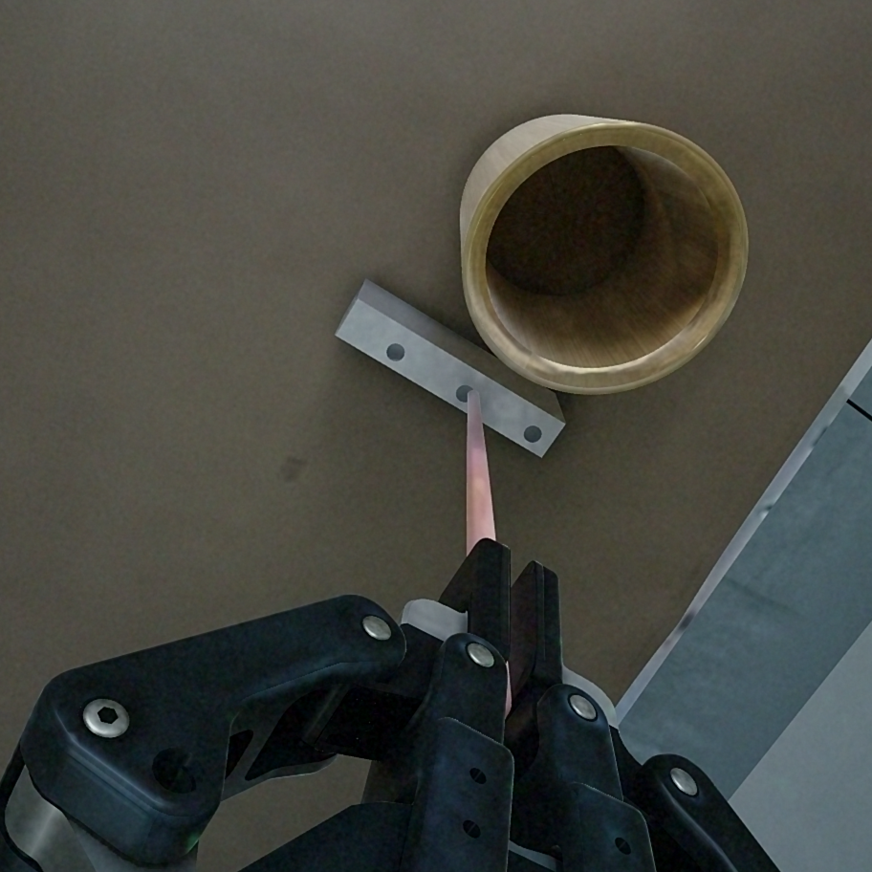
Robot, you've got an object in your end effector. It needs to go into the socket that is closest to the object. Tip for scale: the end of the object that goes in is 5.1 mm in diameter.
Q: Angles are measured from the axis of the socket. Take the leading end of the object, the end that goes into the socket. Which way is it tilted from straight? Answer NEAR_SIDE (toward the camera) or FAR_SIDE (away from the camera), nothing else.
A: FAR_SIDE
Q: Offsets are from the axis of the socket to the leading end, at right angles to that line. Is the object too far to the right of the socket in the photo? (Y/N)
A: Y
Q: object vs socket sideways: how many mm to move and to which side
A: 3 mm, left
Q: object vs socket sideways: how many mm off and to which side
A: 3 mm, right
